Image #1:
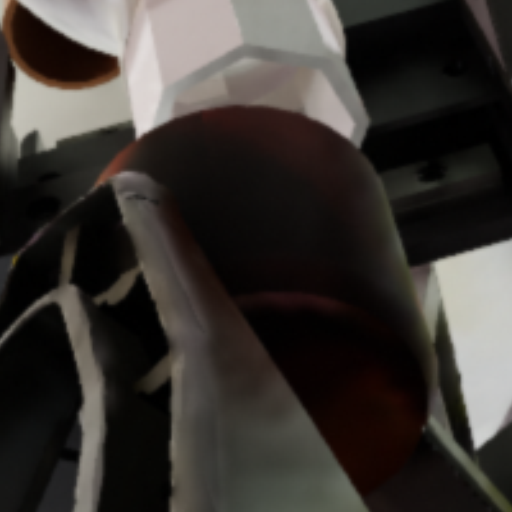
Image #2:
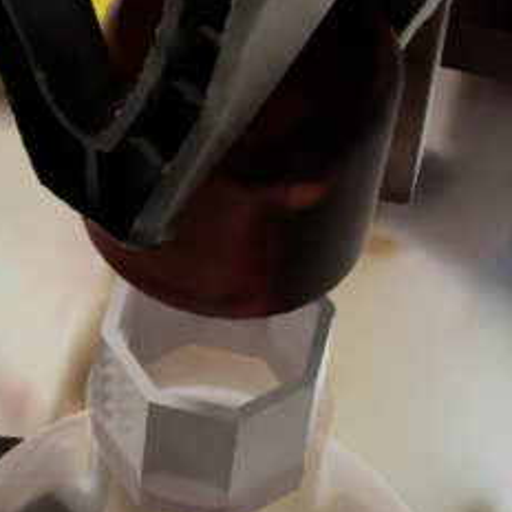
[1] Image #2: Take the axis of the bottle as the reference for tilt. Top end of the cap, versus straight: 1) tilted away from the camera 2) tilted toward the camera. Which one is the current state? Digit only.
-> 1
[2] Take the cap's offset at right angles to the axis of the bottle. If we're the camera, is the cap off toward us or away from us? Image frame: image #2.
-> away from us
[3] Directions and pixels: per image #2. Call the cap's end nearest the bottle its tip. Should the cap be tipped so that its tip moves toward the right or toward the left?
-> Its tip should move toward the right.
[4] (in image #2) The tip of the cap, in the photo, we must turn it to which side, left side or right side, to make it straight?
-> right
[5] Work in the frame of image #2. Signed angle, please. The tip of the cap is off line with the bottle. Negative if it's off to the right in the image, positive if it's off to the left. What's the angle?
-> 3°
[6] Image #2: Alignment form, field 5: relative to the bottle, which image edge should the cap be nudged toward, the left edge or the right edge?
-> Right edge
